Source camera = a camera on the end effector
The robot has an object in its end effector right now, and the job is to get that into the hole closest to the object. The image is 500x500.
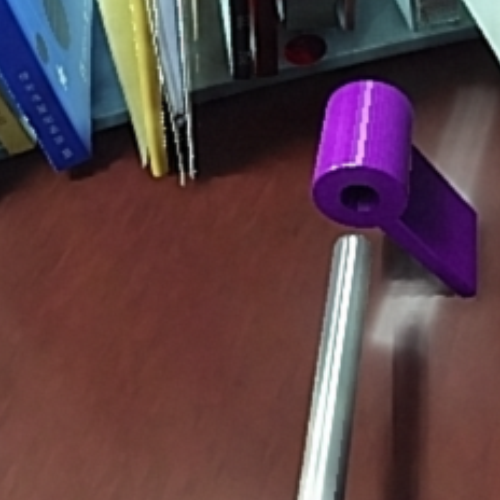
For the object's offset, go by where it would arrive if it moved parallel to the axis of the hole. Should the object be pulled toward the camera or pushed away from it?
pulled

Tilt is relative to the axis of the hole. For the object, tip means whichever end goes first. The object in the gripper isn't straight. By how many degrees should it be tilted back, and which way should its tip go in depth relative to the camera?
2°, tip toward the camera
